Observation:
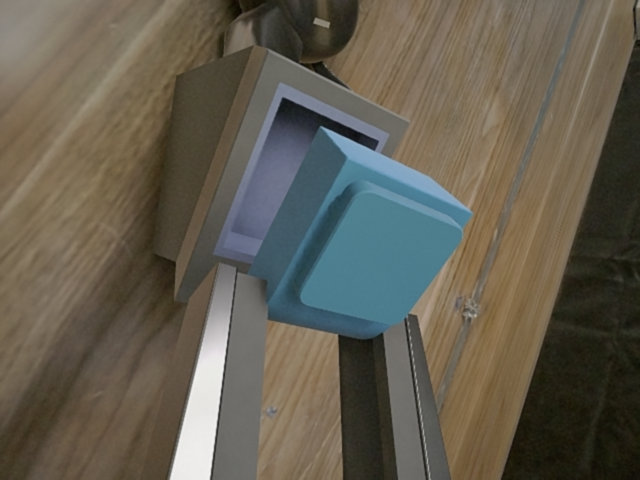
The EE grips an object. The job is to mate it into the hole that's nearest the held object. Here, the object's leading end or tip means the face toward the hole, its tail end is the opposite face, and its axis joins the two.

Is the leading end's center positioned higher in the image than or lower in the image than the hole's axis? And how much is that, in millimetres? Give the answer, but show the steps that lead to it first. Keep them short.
Leading end at (330, 237), hole at (300, 194)
Gap along the axis ≈ 31.2 mm
Pushed straight in, it lands at (301, 193)
Its miss has a component of 1.0 px toward the top of the picture
Scale that way ≈ 2.95 px/mm
Offset = 1.0 / 2.95 = 0.3 mm
So: Higher, 0.3 mm
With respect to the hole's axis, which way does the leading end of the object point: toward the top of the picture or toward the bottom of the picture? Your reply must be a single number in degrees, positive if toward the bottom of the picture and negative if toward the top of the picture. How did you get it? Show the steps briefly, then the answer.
Leading end at (330, 237)
20 mm back along its center line: (356, 286)
If it were straight, that would be at (360, 280)
The difference has a component of 6.0 px toward the bottom of the picture
At about 3.99 px/mm, that's 6.0 / 3.99 = 1.5 mm
Its tail end leans asin(1.5 / 20) = 4° that way, so its leading end points toward the top of the picture
So: -4
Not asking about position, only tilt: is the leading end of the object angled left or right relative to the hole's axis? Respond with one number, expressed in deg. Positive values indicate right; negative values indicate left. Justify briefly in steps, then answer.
Leading end at (330, 237)
20 mm back along its center line: (356, 286)
If it were straight, that would be at (360, 280)
The difference has a component of 3.3 px left
At about 4.55 px/mm, that's 3.3 / 4.55 = 0.7 mm
Its tail end leans asin(0.7 / 20) = 2° that way, so its leading end points right
So: 2
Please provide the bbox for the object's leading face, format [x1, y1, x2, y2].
[235, 125, 430, 319]
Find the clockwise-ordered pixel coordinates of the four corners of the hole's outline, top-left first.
(282, 96), (379, 141), (314, 271), (222, 247)
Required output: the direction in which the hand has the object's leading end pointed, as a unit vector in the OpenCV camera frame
[-0.24, -0.52, 0.82]
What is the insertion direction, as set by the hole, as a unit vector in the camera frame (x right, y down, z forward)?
[-0.28, -0.45, 0.85]
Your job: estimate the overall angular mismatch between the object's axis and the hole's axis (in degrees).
5 degrees
